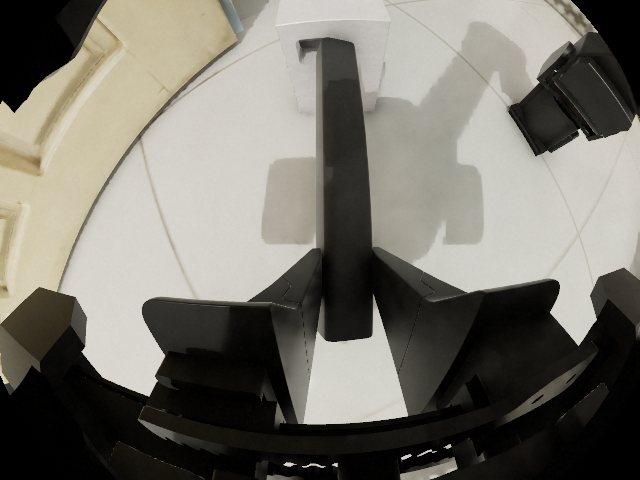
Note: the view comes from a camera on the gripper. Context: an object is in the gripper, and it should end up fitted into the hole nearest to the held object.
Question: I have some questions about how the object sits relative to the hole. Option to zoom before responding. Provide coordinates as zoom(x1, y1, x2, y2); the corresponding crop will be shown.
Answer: zoom(270, 0, 420, 150)
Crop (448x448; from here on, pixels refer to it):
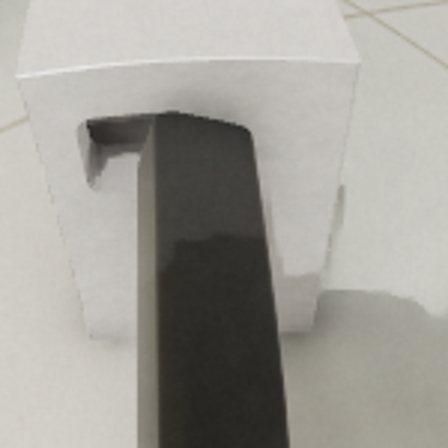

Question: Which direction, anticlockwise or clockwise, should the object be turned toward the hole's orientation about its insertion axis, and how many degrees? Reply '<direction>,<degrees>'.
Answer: anticlockwise,18

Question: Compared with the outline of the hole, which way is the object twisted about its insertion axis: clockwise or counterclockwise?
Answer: It's twisted clockwise.

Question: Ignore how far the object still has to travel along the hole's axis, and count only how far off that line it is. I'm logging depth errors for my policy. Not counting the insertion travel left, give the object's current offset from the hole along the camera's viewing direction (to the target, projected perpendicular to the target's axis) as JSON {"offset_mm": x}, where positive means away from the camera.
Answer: {"offset_mm": -2.2}

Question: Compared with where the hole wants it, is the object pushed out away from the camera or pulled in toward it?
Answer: Pulled in

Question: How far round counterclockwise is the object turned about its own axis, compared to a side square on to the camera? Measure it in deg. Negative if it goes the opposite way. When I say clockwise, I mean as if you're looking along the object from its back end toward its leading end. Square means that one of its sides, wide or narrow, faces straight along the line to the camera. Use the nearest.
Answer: -19

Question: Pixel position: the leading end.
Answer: [193, 151]

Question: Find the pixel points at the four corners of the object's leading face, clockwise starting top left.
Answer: [156, 106], [257, 127], [225, 193], [133, 177]

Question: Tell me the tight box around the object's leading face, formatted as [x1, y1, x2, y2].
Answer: [133, 106, 257, 193]

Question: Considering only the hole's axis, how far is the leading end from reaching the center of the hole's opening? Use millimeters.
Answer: 2.9 mm

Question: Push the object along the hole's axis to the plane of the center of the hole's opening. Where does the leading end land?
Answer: [192, 144]
